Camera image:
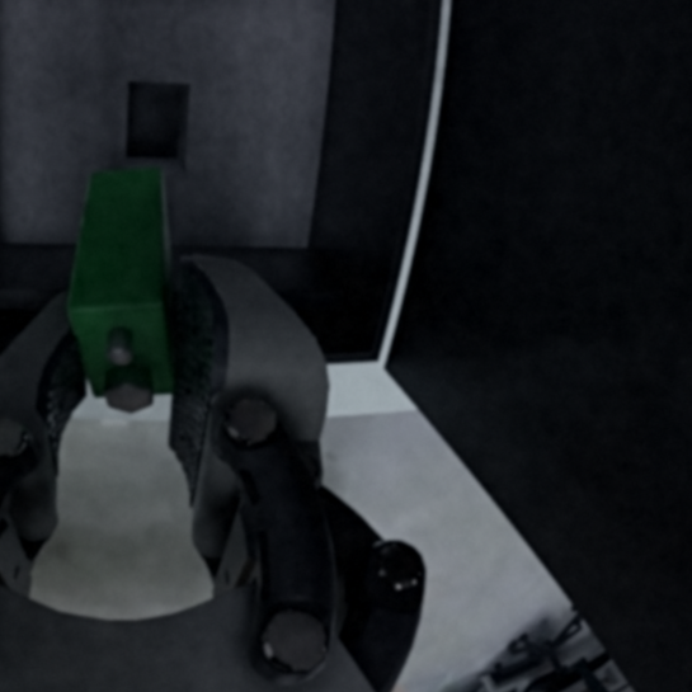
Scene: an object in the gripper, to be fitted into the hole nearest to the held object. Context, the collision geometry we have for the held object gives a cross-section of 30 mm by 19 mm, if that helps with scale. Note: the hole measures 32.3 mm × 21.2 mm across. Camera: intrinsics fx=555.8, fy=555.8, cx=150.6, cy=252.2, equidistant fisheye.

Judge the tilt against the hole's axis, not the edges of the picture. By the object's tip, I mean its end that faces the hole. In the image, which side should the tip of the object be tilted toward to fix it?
Left
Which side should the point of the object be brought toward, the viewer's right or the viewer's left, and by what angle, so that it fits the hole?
The viewer's left, 4°
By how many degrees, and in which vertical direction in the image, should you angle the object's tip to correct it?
17° down
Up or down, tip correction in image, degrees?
Down 17°
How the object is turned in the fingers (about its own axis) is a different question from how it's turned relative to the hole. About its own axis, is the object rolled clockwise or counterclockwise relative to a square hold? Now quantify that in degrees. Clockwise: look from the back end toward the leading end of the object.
7° counterclockwise
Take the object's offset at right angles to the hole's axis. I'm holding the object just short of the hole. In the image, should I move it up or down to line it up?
up
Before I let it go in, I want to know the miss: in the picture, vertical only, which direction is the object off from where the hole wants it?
Down
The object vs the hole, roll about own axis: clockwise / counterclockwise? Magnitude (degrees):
9° counterclockwise
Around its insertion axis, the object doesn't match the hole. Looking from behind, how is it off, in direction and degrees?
Counter-clockwise by 9°
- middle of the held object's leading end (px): (132, 214)
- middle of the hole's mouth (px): (157, 128)
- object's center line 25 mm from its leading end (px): (129, 276)
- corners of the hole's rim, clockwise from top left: (127, 80), (190, 83), (185, 174), (124, 172)
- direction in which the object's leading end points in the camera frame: [0.00, -0.64, 0.77]
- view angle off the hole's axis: 11°
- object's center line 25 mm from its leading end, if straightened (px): (136, 249)
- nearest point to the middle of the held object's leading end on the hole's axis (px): (170, 157)
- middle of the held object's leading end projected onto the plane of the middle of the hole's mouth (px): (127, 173)
